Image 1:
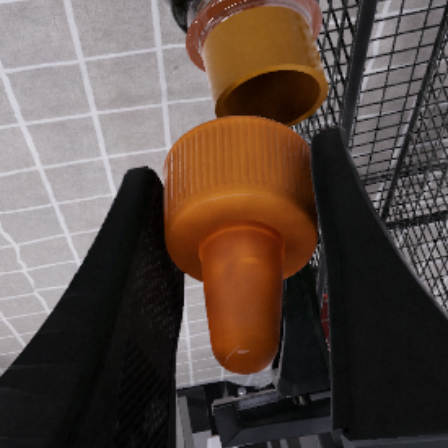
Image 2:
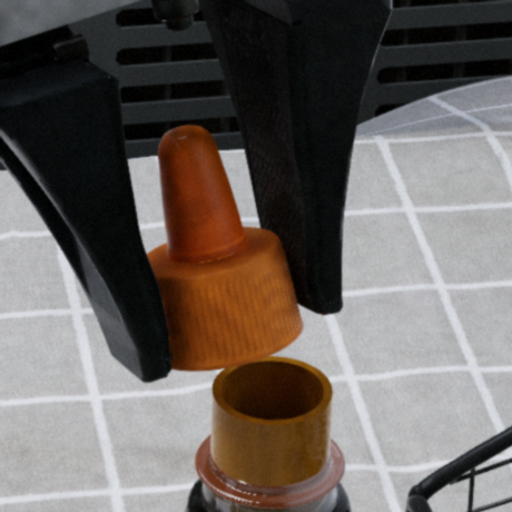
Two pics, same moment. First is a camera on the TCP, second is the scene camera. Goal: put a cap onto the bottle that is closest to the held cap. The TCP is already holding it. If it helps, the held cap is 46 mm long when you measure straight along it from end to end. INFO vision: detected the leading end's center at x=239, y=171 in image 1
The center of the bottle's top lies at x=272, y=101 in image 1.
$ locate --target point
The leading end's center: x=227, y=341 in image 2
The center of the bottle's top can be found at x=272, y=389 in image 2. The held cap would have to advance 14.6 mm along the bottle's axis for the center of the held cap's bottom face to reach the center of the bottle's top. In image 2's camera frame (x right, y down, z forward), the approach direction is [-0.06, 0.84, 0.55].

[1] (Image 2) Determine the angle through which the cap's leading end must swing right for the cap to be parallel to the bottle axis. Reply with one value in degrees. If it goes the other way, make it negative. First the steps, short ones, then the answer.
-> Leading end at x=227, y=341
30 mm back along its center line: x=199, y=203
If it were straight, that would be at x=230, y=215
The difference has a component of 32.6 px left
At about 5.04 px/mm, that's 32.6 / 5.04 = 6.5 mm
Its back end leans asin(6.5 / 30) = 13° that way, so its leading end points right
=> -13

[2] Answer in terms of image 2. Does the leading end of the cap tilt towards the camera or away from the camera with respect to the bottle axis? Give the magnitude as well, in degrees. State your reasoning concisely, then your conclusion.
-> If it were straight, the cap would be seen about 56° from end-on
It's seen about 70° from end-on
Its back end leans 70 - 56 = 14° away from the camera, so its leading end points towards the camera
=> towards, 14°

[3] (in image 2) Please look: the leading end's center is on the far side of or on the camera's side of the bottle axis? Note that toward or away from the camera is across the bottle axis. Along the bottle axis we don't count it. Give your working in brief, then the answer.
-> Image 2: leading end at x=227, y=341, bottle at x=272, y=389
Image 1: leading end at x=239, y=171, bottle at x=272, y=101
Let g be the gap along the axis, d the offset away from image 2's camera, and s the offset to the right in image 2
s ≈ -9.5 mm
In image 2 it looks 9.5 mm out along the axis: 0.82 g + 0.57 d + 0.01 s = 9.5
In image 1 it looks 12.3 mm out along the axis: 0.83 g - 0.51 d + 0.21 s = 12.3
Solving: g = 14.6 mm, d = -4.2 mm
=> camera's side

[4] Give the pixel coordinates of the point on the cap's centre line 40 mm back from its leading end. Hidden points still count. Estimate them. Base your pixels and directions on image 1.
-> x=245, y=335

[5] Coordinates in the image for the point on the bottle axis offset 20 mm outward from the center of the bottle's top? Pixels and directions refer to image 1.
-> x=293, y=180

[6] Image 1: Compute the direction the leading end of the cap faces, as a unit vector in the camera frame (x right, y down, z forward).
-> [0.00, -0.73, 0.69]

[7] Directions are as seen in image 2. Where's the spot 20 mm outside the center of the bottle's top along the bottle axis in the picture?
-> x=275, y=309

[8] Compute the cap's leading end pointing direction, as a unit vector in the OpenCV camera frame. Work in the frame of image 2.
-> [0.17, 0.92, 0.34]

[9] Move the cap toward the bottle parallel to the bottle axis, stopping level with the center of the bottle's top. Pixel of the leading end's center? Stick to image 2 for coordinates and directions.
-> x=226, y=400

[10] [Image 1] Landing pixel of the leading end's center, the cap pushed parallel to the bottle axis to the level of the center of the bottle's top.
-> x=226, y=114

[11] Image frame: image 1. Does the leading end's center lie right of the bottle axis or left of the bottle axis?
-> left
